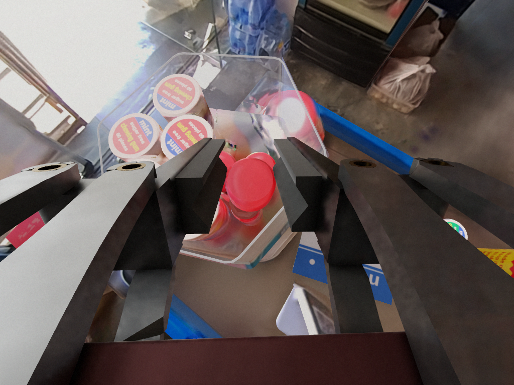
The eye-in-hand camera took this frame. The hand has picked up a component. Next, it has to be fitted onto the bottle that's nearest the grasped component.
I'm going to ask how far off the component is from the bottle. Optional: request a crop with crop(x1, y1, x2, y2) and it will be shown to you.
crop(210, 150, 310, 250)
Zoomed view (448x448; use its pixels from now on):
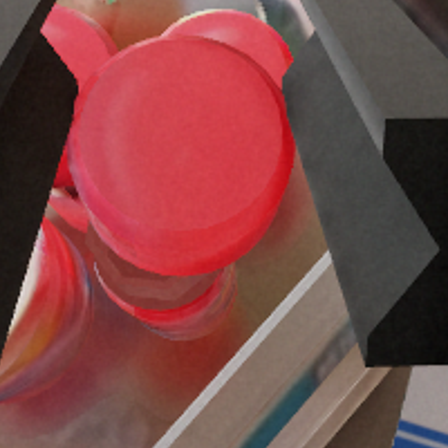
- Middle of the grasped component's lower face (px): (181, 176)
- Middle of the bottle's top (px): (149, 225)
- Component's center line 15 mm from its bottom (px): (181, 143)
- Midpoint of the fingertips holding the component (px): (178, 27)
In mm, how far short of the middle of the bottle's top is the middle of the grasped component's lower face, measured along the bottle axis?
Unclear when looking along the axis: probably 18 to 35 mm. A look from the side would help.
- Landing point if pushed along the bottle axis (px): (194, 220)
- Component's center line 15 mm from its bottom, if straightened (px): (173, 148)
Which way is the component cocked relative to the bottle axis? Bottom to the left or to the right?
Left
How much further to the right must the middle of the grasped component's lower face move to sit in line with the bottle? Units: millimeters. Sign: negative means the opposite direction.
-8
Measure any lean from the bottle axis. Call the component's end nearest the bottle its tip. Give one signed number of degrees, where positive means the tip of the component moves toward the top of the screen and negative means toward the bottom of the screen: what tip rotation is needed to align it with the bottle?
3
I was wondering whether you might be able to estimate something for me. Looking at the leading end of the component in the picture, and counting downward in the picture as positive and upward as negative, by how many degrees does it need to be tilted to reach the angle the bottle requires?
-3°
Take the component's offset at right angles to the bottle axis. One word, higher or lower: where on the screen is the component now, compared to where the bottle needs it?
higher
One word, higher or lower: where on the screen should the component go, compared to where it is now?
lower
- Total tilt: 5°
